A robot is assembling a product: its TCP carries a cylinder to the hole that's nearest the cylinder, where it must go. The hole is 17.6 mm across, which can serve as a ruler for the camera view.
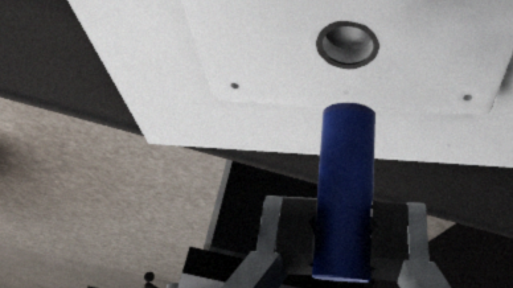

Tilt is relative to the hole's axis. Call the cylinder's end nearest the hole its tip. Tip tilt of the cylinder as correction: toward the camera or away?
As correction, the tip should be tilted 17° away from the camera.
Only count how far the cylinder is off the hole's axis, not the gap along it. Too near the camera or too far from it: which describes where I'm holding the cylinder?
Too near the camera.
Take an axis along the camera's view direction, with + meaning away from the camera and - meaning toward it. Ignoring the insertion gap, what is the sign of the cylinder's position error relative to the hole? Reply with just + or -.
-
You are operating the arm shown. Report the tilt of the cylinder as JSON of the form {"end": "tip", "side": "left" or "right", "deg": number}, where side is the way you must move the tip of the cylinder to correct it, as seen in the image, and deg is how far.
{"end": "tip", "side": "right", "deg": 3}
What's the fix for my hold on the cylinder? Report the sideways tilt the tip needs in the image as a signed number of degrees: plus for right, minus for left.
3°
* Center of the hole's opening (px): (347, 46)
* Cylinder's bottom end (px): (349, 112)
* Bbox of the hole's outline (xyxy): [322, 26, 373, 64]
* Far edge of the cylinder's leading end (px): (347, 122)
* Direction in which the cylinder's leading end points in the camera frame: [0.07, -0.94, 0.32]
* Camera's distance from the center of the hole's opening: 17.0 cm
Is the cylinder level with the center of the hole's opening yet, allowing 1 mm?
No
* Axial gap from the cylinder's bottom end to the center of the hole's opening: 31 mm
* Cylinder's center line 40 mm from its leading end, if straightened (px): (338, 230)
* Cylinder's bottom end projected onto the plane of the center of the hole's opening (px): (355, 44)
